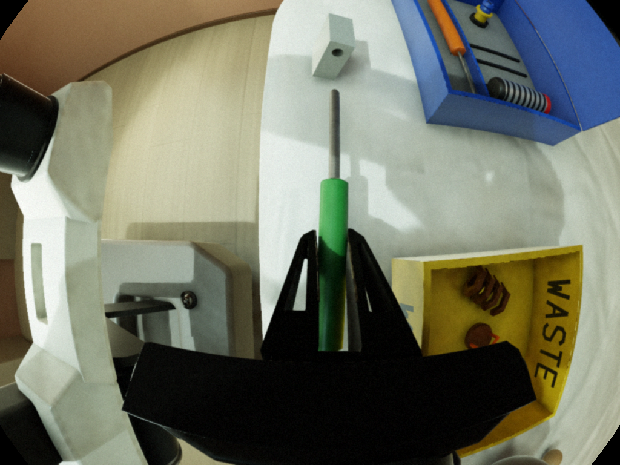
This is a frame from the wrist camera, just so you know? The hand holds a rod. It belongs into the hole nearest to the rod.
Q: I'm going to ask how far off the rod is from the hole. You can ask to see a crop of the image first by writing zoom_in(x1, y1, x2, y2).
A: zoom_in(260, 20, 390, 150)
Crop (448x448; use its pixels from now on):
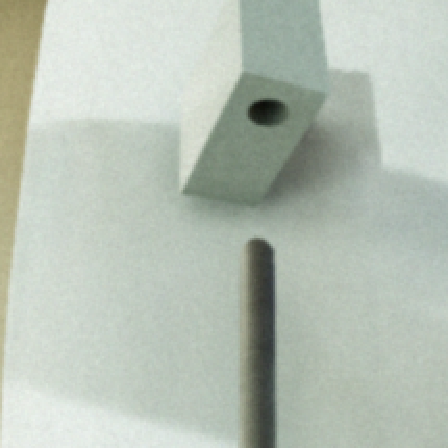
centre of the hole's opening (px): [268, 112]
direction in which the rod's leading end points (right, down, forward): [0.04, -0.99, 0.13]
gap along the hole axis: 34.3 mm
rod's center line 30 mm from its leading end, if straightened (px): [261, 388]
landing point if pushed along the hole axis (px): [251, 113]

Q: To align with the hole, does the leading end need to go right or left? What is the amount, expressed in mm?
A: right, 3.3 mm

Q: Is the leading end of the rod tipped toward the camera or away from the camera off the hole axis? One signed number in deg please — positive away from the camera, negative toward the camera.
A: 3.3

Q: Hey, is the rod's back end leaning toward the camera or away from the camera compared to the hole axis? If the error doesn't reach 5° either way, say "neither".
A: neither

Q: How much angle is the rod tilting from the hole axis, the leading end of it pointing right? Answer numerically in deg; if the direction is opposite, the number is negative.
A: 1.2

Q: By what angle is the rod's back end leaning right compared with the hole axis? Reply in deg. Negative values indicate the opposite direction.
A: -1.2
